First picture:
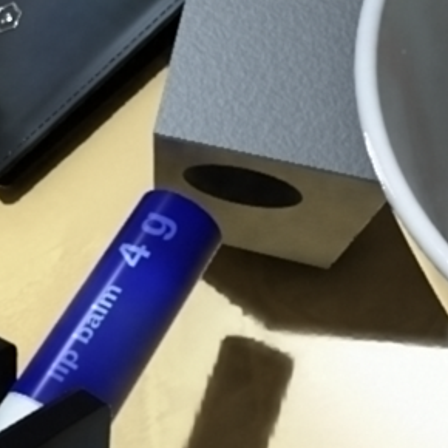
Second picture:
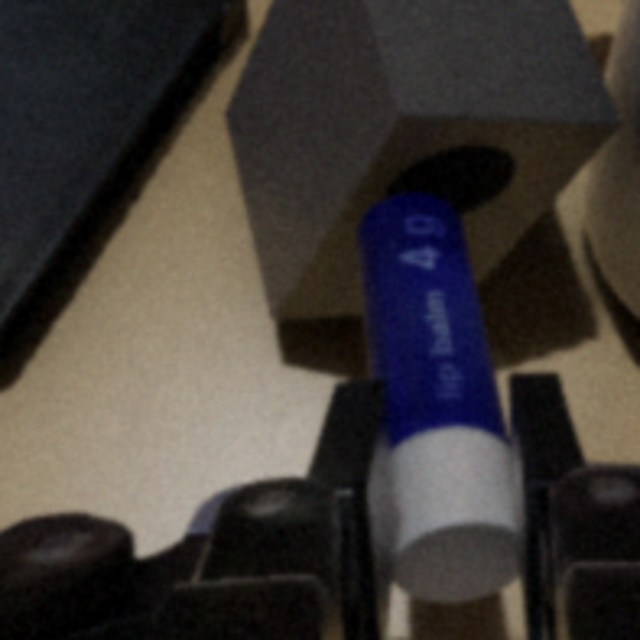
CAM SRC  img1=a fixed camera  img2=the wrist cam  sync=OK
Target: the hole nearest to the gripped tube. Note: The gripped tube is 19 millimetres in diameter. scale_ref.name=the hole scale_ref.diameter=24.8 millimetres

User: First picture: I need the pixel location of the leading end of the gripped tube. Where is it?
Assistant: (181, 219)

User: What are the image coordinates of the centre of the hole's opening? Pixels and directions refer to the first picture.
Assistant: (241, 187)

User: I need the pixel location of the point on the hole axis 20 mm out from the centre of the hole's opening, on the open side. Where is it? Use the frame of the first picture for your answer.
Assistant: (221, 278)

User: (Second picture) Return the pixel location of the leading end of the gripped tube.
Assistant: (409, 233)

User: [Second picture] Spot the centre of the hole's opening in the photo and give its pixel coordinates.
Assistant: (451, 184)

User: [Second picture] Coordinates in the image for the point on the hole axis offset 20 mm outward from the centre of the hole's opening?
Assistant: (482, 279)

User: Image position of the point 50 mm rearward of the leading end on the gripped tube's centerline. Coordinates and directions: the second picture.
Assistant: (445, 459)

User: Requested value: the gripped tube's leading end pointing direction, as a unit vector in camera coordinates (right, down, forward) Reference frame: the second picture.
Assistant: [-0.14, -0.65, 0.75]

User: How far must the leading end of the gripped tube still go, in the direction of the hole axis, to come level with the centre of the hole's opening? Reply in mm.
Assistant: 9.3 mm

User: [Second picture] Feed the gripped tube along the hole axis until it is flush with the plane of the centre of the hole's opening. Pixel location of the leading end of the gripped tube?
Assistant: (396, 190)

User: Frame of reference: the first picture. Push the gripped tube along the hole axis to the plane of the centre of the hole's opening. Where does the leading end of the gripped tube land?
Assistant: (191, 178)

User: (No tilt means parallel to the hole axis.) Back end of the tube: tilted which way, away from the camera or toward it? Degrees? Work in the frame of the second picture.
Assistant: Toward the camera, 23°

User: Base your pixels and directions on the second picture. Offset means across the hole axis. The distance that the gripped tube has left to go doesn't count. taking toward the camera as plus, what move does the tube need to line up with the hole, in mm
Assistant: -4.3 mm

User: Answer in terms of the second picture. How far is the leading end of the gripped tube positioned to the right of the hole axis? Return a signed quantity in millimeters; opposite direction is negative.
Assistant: -9.8

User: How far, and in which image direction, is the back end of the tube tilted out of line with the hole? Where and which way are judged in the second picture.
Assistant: 4° to the left

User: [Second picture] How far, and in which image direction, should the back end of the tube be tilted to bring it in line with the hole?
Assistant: 4° to the right

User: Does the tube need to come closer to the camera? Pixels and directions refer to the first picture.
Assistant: Yes.

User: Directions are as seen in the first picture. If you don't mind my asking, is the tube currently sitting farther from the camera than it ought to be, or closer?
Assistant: farther
